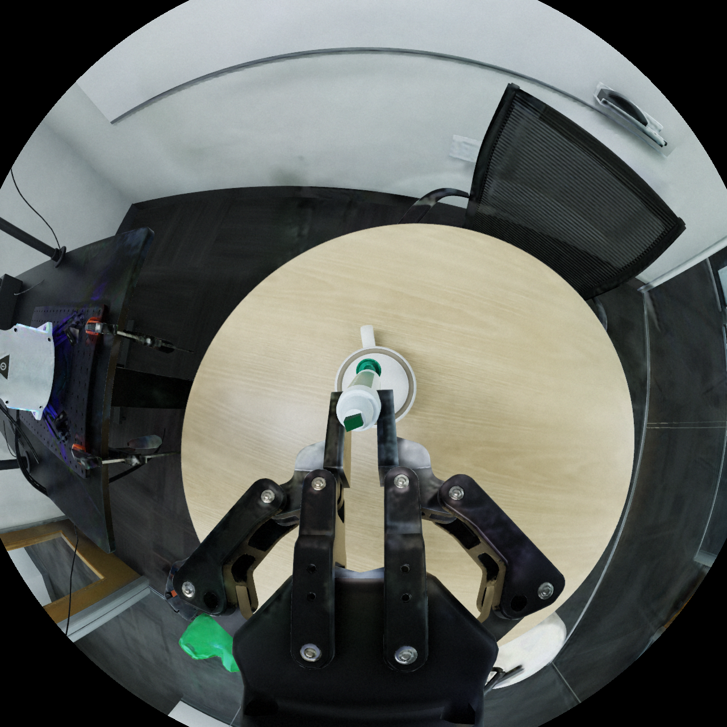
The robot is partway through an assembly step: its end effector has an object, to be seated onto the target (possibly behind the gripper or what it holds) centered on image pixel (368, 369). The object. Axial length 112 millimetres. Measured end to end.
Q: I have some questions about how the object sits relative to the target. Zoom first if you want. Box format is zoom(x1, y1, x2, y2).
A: zoom(320, 330, 420, 430)
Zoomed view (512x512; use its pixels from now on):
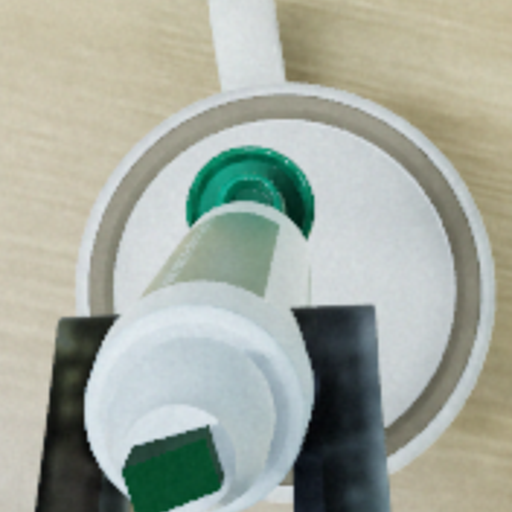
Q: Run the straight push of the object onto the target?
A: Not yet. Tilt the object's top 12 deg toward the top of the picture, pivoting on its leading end. Move the object 9.3 mm toward the top of the picture. Then guide it straight on.
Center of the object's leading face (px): [244, 267]
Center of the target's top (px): [248, 204]
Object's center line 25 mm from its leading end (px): [236, 291]
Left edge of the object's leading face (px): [178, 268]
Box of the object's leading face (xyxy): [178, 201, 311, 333]
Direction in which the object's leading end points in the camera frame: [0.05, -0.05, 1.00]
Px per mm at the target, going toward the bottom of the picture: 7.1
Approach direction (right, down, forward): [0.06, 0.16, 0.99]
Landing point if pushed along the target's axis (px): [246, 270]
